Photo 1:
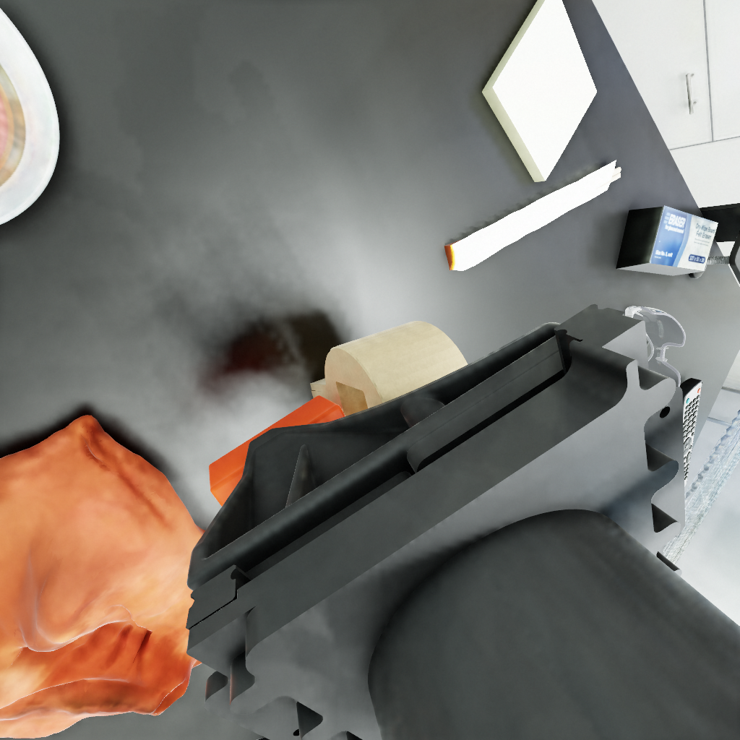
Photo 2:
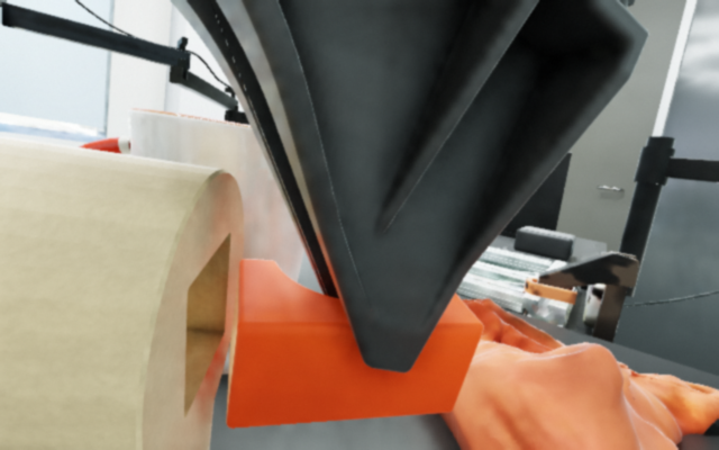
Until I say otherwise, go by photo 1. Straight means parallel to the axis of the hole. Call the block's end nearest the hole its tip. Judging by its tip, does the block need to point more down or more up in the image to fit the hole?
down
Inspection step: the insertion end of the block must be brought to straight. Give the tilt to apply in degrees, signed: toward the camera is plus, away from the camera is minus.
-6°
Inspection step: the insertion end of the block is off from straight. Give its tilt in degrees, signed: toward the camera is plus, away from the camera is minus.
6°
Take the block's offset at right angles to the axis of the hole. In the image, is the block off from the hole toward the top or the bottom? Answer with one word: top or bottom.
bottom
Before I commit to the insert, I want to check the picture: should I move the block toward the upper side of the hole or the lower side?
Move it toward the upper side in the picture.
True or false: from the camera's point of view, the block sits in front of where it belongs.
False
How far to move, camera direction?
8.8 mm toward the camera.
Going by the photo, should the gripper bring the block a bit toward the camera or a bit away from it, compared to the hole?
A bit toward the camera, 8.8 mm.
